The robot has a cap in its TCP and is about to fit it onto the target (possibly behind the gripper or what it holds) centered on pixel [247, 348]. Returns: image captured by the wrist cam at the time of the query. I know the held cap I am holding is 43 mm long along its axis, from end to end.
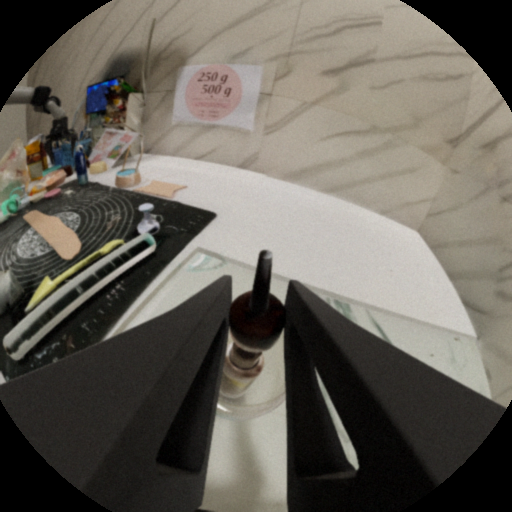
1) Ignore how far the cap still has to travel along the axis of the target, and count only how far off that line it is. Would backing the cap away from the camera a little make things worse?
No
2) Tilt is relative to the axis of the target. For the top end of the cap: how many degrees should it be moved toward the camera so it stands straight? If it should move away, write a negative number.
-7°
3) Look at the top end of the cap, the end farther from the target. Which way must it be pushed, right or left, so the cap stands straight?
Right
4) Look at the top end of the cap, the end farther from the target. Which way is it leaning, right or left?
Left
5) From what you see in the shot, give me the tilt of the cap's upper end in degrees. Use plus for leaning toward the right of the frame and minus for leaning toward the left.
-5°
